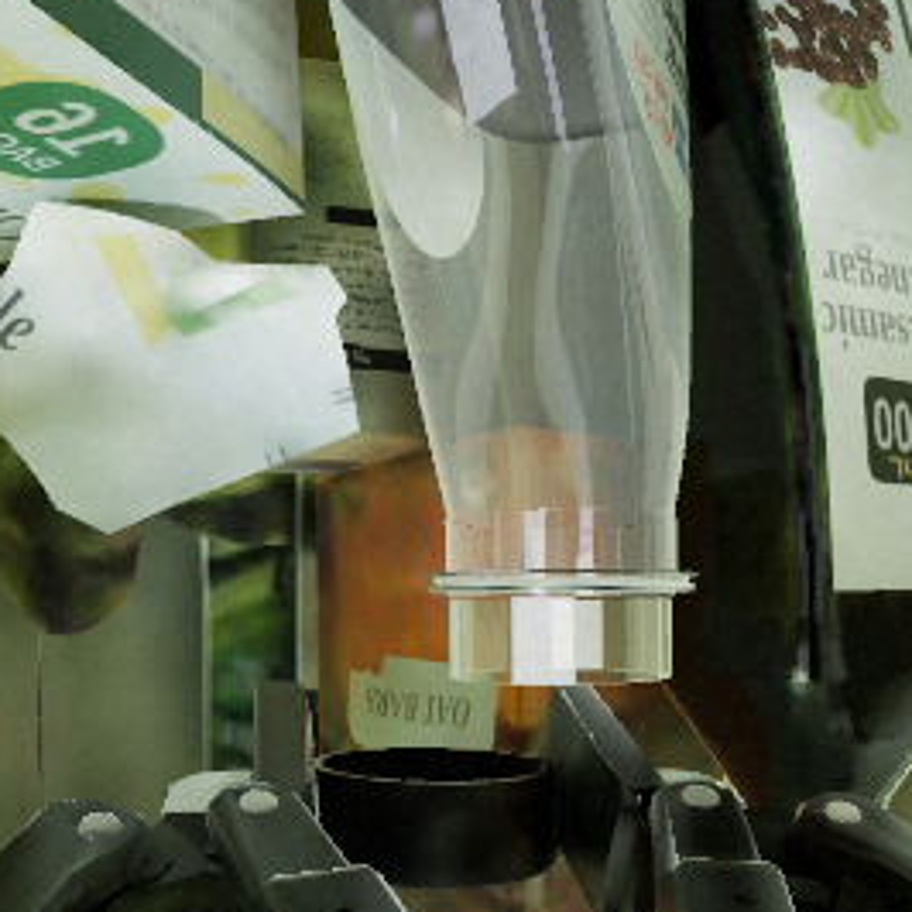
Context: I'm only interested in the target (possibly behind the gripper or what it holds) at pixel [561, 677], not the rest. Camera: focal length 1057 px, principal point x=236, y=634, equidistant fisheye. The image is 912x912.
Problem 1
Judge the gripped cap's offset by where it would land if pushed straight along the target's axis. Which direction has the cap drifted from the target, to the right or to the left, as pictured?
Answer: It has drifted to the left.
